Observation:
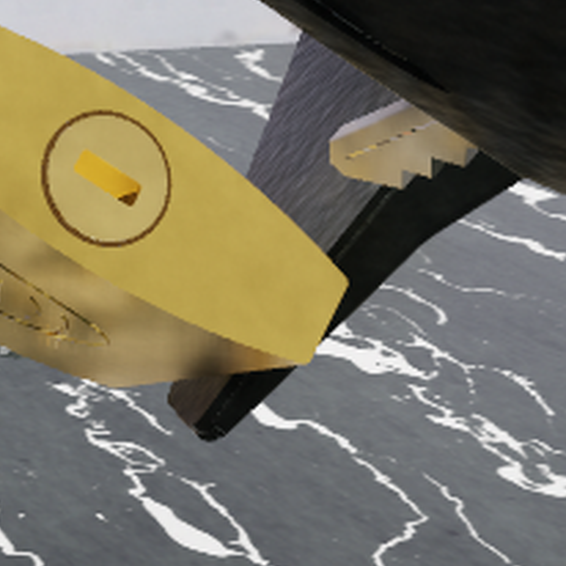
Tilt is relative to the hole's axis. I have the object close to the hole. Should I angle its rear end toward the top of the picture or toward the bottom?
Bottom

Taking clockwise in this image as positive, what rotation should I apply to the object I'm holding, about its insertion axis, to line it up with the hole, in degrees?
-11°

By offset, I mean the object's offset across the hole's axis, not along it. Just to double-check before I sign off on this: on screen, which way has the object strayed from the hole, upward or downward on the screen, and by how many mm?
Downward, 4 mm

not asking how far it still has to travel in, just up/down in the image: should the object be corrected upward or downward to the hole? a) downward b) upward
b
